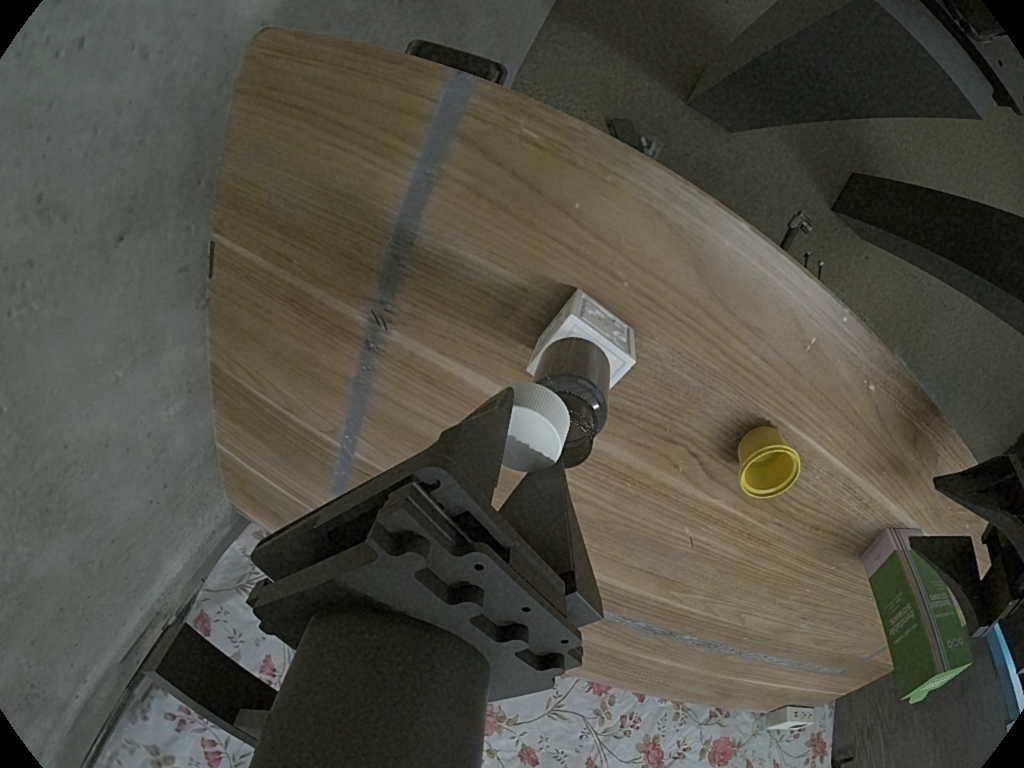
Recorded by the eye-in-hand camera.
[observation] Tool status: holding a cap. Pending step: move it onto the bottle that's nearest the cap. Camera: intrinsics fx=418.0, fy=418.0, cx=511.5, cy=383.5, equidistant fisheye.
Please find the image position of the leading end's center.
x=530, y=416

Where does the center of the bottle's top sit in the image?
x=558, y=444

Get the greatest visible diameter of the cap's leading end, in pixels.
81 px

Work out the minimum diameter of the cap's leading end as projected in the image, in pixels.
62 px

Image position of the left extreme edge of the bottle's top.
x=525, y=435

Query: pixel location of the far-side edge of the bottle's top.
x=550, y=468

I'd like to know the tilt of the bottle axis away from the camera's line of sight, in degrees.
40 deg

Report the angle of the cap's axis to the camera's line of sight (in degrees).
40 deg

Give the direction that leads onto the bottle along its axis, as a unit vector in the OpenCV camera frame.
[0.23, -0.51, 0.83]

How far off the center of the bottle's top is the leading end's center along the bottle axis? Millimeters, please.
4 mm

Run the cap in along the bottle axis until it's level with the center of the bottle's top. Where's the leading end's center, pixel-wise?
x=531, y=410

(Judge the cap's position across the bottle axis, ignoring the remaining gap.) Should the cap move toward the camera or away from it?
away

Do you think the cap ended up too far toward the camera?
Yes

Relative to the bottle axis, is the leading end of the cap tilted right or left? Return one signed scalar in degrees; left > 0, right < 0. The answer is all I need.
-4

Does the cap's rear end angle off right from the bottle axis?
no

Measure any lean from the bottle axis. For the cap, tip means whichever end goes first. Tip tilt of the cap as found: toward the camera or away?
As found, the tip is tilted 3° toward the camera.

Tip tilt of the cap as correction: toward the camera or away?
As correction, the tip should be tilted 3° away from the camera.
